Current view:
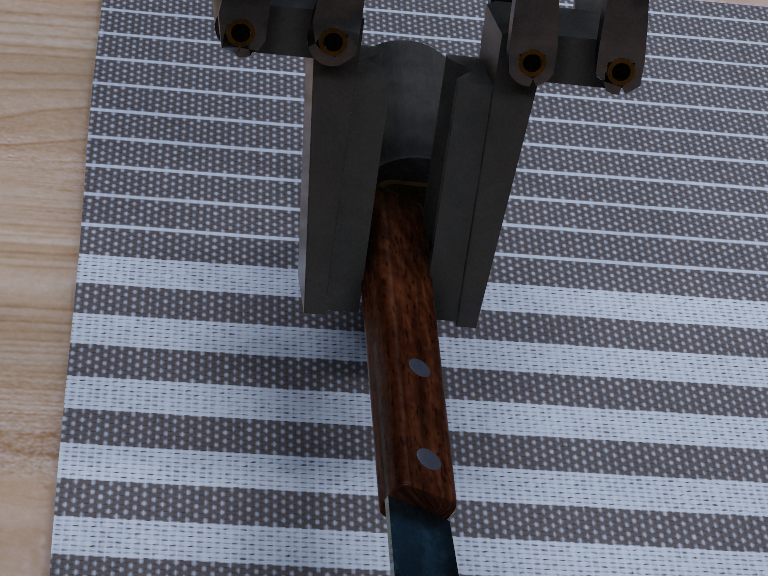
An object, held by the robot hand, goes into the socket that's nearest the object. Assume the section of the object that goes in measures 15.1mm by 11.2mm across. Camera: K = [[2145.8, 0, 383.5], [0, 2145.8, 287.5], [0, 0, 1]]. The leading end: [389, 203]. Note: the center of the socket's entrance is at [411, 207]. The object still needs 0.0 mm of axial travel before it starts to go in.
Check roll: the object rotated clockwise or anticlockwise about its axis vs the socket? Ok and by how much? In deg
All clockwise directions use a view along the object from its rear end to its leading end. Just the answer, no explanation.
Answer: 20.8° clockwise
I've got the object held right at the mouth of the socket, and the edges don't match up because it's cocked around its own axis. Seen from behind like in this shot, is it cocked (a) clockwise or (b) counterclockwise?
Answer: a
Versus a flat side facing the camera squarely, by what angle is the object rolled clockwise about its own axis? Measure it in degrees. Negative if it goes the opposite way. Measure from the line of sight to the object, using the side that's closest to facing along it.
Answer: 34.9
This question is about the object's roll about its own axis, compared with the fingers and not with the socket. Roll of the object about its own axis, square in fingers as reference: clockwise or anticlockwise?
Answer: clockwise
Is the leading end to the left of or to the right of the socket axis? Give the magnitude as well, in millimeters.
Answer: 5 mm left
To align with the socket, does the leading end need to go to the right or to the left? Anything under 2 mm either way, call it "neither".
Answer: right
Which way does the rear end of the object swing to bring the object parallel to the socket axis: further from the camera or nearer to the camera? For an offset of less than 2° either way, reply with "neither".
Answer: neither
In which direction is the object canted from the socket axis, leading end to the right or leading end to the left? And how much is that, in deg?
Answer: 0.1° left
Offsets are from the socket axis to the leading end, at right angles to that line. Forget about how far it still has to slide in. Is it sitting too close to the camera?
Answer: Yes
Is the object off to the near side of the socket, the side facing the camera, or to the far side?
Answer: near
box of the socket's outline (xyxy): [373, 182, 451, 231]
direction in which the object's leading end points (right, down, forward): [-0.06, -0.64, 0.77]
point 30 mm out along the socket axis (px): [420, 289]
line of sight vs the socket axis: 37.8°
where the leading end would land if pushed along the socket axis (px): [389, 203]
